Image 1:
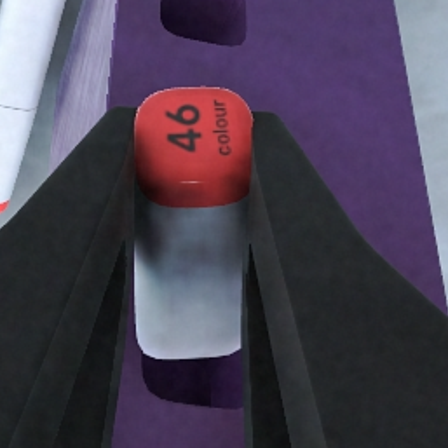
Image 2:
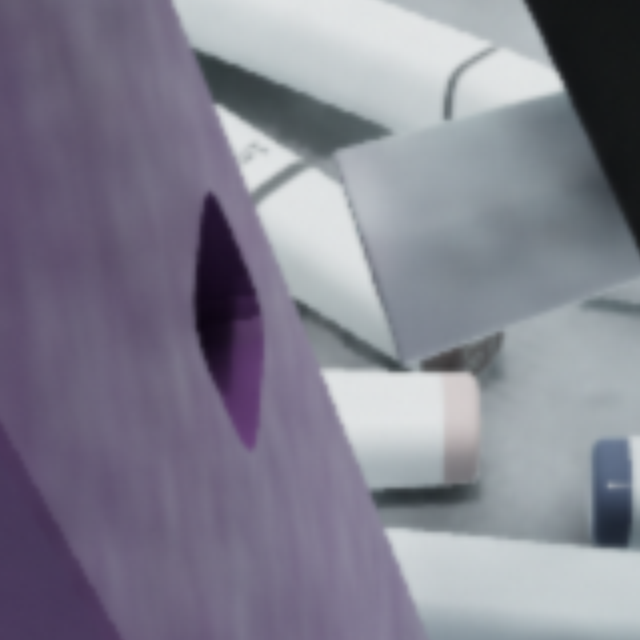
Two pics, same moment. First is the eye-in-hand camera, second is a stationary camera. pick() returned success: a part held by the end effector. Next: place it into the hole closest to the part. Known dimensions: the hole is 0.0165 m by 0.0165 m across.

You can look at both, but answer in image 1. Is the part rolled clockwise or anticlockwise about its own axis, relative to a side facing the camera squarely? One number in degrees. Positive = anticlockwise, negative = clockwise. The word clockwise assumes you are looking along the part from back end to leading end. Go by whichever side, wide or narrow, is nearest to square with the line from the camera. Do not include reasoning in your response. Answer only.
5.4
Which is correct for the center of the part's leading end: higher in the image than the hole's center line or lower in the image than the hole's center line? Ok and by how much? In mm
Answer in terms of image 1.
0 mm
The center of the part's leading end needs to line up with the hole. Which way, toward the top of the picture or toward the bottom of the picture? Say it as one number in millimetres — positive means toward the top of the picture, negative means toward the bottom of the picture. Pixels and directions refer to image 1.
0
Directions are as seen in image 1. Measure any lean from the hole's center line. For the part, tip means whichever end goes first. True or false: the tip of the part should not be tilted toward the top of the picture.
False
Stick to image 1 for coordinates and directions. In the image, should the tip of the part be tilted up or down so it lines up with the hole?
up
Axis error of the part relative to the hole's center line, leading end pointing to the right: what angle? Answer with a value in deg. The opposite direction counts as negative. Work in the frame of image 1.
14.7
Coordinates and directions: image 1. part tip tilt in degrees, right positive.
14.7
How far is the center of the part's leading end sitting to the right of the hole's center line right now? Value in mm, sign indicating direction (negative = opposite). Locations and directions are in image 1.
-4
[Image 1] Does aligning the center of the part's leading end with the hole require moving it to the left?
No
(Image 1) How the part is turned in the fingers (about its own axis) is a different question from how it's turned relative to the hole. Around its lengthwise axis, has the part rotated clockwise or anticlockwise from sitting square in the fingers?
Anticlockwise
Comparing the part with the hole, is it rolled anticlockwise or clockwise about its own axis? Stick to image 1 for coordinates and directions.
Anticlockwise
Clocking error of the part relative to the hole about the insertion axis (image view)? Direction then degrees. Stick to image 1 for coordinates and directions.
CCW 4.6 deg
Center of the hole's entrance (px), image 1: (200, 345)
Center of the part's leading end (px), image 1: (189, 306)
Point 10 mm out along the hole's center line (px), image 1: (221, 313)
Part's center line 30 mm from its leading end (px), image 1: (193, 170)
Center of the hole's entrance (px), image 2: (230, 321)
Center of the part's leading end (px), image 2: (366, 260)
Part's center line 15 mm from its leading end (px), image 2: (551, 201)
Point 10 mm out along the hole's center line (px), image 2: (359, 301)
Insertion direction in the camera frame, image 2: [-0.99, 0.16, 0.07]
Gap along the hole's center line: 10 mm
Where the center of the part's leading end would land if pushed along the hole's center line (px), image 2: (235, 281)
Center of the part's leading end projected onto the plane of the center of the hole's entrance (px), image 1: (169, 340)
